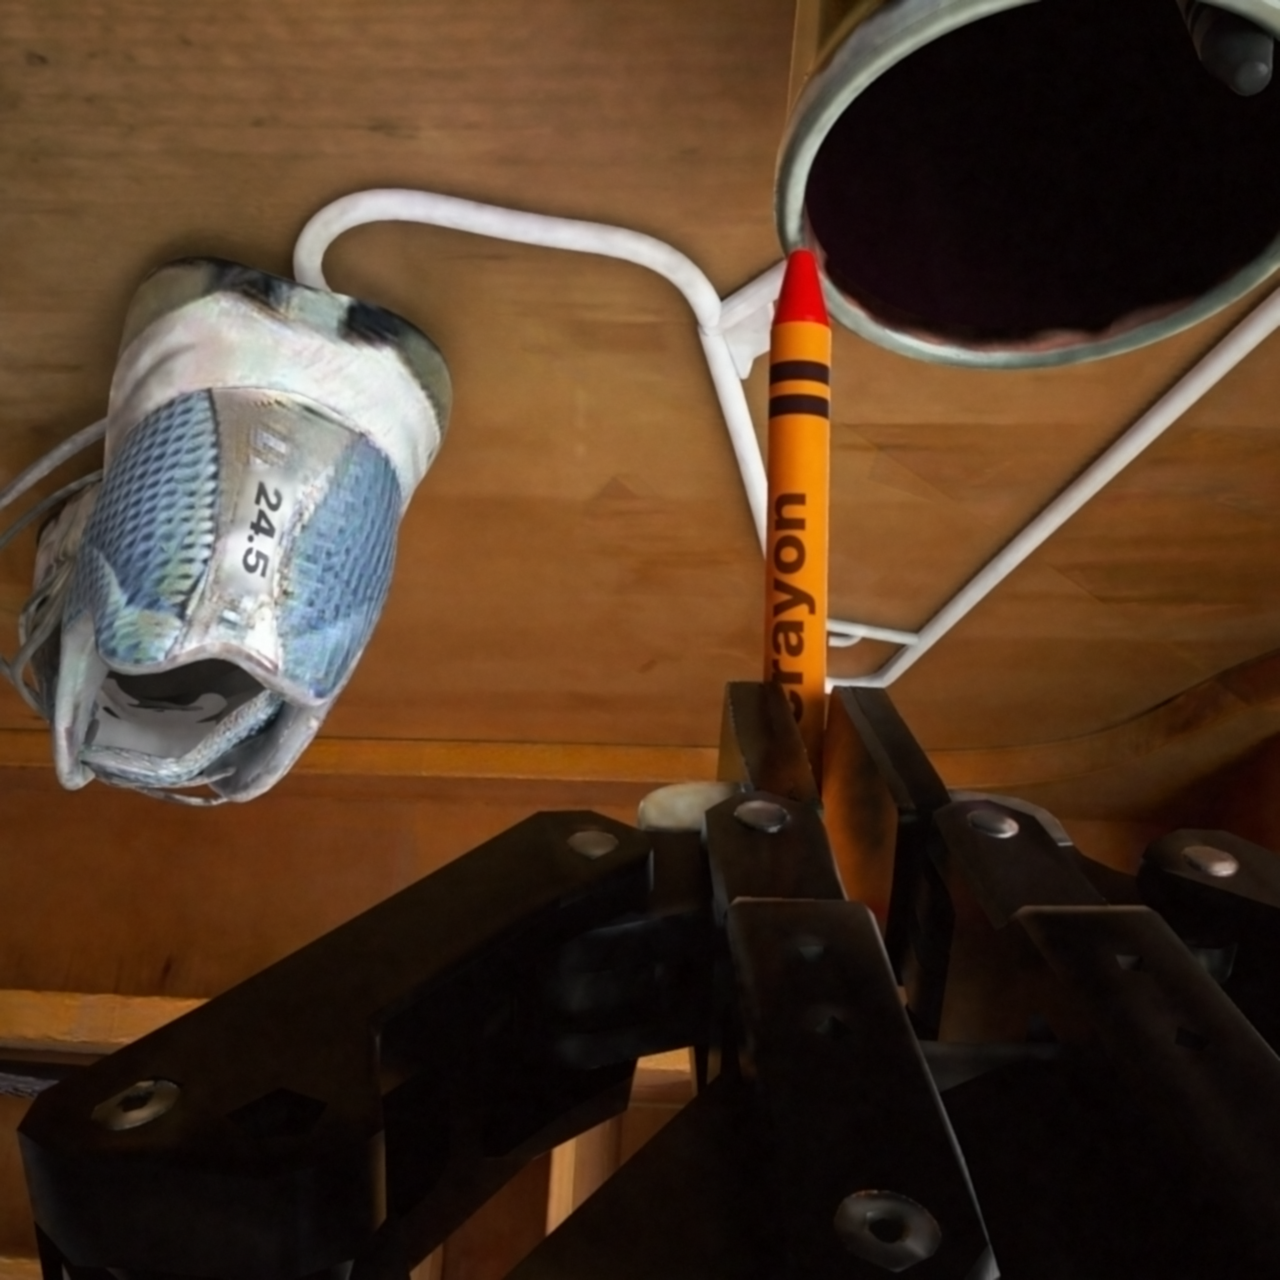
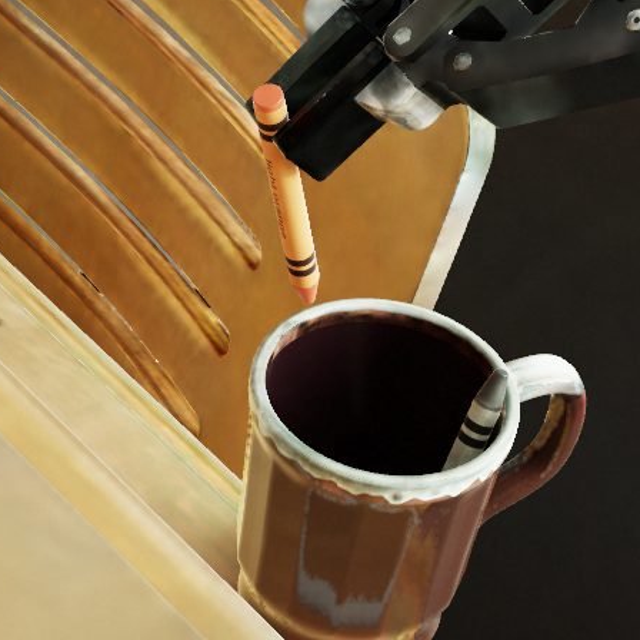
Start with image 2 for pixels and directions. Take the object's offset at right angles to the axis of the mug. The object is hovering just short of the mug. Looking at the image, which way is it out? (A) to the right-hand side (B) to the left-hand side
B
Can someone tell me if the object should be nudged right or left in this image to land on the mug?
It should be nudged right.
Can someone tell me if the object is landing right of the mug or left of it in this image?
It's landing left of it.
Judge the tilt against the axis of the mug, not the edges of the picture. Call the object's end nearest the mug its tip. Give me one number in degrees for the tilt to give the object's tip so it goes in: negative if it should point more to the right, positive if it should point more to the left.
+13°
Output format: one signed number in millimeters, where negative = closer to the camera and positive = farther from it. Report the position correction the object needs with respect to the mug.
-21.4
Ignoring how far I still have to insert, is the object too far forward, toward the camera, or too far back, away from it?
It's too far back.
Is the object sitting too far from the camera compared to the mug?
Yes
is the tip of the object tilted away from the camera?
yes
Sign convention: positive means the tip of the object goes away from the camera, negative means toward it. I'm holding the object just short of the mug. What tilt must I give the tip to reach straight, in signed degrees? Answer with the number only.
-15
